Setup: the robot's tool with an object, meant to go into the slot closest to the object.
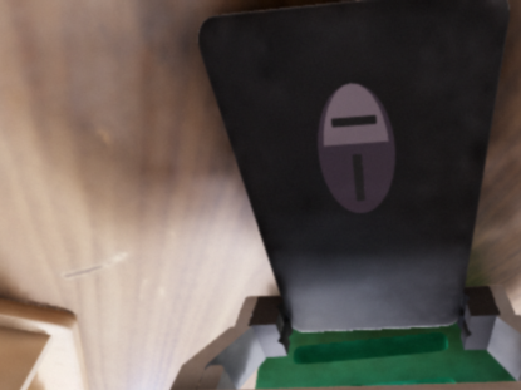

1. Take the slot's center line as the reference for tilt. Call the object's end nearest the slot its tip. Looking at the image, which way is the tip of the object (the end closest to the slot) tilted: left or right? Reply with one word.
left
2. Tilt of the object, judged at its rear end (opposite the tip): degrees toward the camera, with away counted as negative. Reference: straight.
-10°
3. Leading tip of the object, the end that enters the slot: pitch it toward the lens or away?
Away
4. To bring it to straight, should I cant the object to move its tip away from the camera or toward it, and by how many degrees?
Tip away from the camera, 10°
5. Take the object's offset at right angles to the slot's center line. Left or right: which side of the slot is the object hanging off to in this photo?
right
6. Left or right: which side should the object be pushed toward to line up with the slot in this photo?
left
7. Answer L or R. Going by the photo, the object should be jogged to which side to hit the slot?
L
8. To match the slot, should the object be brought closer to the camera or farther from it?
Farther
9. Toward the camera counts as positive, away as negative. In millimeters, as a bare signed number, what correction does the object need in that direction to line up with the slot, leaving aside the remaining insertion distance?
-3.1
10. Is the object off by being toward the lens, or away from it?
Toward the lens, 3.1 mm.
